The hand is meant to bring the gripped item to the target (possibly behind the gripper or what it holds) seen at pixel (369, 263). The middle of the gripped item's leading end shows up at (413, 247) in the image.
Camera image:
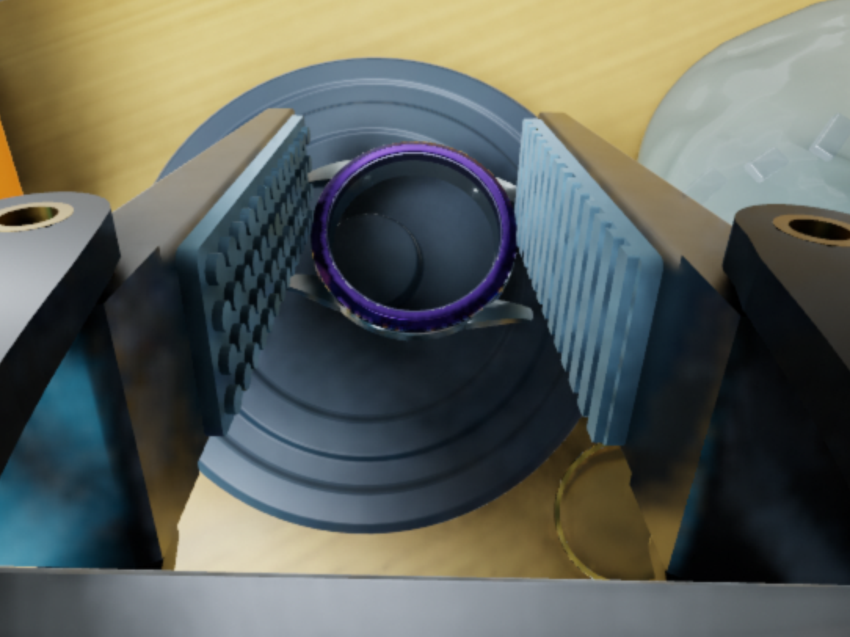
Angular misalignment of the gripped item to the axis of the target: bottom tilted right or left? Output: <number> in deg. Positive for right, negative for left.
0
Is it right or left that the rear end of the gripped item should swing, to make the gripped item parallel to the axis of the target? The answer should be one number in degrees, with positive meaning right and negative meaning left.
0
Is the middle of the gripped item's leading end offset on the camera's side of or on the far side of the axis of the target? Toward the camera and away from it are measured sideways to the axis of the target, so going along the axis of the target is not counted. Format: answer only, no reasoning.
camera's side
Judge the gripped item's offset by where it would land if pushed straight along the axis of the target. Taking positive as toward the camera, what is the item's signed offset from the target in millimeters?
+3.1 mm
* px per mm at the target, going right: 4.4
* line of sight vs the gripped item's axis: 23°
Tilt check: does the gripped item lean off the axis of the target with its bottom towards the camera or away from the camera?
towards
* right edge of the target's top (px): (613, 243)
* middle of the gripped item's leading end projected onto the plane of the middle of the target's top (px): (412, 272)
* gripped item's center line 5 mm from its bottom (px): (413, 237)
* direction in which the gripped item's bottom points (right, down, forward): [0.01, 0.37, 0.93]
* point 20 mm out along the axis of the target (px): (363, 232)
